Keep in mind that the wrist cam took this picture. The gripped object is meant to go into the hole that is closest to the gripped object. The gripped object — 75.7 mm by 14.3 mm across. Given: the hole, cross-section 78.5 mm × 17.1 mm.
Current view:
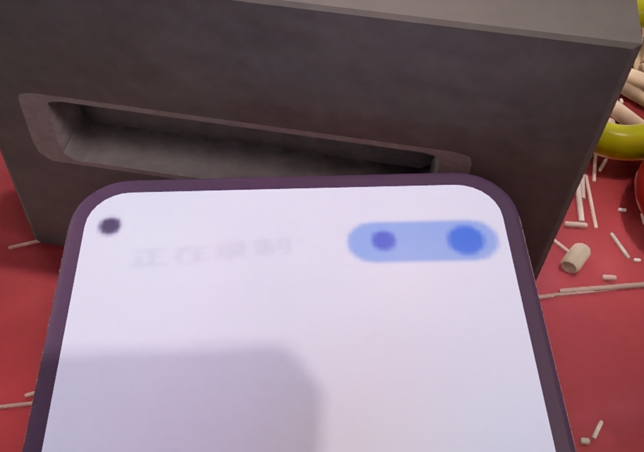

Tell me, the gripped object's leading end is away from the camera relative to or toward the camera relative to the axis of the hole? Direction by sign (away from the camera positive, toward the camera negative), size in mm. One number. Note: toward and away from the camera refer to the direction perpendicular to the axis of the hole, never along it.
-10

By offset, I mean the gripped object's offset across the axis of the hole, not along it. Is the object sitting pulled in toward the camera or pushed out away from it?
Pulled in toward the camera, 10 mm.

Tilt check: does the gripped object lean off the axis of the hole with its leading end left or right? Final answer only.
Left

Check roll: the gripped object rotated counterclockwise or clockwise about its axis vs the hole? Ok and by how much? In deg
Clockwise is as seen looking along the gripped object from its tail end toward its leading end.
Counterclockwise, 2 degrees

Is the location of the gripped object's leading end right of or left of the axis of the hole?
Right

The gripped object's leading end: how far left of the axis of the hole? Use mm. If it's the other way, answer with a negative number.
-12

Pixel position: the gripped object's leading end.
x=292, y=197

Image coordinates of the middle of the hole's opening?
x=238, y=156

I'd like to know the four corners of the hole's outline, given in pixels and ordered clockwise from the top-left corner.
x=44, y=99, x=441, y=154, x=427, y=212, x=63, y=158

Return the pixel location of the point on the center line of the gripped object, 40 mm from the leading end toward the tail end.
x=295, y=402

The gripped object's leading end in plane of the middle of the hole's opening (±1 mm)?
No

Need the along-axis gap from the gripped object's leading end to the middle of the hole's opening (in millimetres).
15 mm

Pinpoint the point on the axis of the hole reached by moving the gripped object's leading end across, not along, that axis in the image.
x=221, y=213

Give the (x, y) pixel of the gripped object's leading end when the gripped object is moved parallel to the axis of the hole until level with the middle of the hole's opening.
x=307, y=138

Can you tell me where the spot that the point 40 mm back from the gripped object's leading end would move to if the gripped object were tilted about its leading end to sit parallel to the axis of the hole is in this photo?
x=244, y=397
